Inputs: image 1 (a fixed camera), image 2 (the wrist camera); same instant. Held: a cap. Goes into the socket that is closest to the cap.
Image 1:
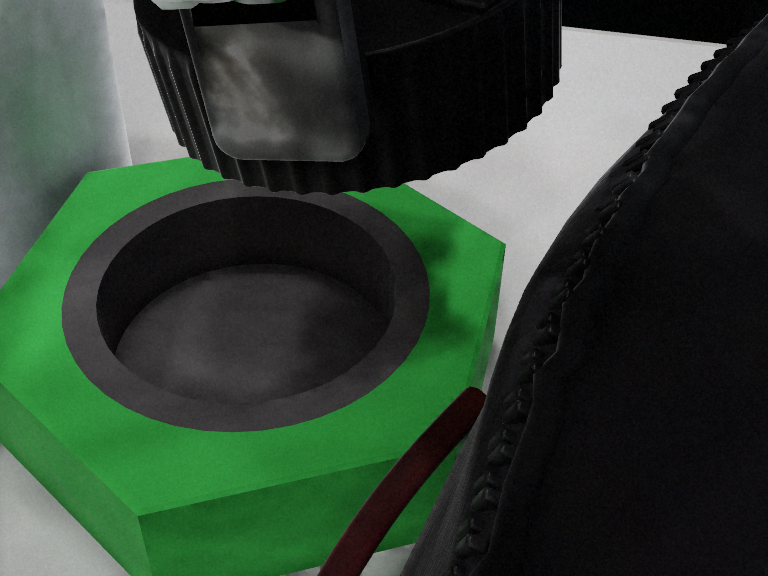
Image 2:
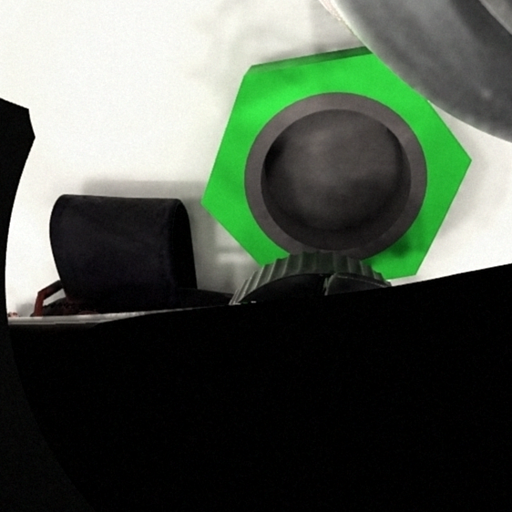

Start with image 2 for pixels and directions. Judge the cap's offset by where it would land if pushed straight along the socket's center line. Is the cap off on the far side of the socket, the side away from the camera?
Yes
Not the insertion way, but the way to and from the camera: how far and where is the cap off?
33 mm too far from the camera
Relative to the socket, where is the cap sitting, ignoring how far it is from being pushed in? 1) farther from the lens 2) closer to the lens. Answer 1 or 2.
1
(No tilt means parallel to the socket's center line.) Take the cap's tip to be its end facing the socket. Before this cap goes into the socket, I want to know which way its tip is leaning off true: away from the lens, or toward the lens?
Away from the lens
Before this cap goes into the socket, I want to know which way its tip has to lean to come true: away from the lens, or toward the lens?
Toward the lens
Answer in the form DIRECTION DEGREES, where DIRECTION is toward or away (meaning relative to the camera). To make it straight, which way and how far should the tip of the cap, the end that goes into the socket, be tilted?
toward 9
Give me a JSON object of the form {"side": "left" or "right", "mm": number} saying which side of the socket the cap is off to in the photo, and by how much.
{"side": "left", "mm": 12}
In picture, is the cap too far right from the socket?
No
